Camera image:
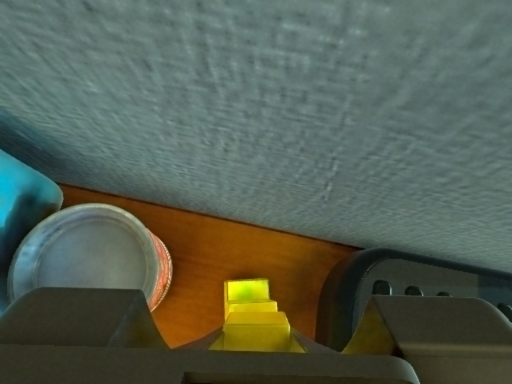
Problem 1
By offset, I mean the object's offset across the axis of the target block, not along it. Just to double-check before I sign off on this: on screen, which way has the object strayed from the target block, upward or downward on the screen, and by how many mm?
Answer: Downward, 2.3 mm
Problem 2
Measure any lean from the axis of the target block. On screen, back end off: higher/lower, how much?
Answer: Lower, 5°
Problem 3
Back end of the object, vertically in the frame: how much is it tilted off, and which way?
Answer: 5°, down
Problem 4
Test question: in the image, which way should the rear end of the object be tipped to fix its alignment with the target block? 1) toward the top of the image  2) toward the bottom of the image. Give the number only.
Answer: 1
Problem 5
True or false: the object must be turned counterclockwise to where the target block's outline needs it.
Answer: True
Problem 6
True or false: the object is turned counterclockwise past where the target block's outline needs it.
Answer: False
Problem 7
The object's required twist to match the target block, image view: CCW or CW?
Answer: CCW
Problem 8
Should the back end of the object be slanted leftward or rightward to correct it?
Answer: It should be slanted rightward.
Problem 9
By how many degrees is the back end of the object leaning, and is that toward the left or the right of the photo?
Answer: 10°, toward the left.
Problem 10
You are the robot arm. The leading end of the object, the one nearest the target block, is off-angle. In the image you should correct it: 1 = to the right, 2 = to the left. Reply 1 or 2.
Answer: 2
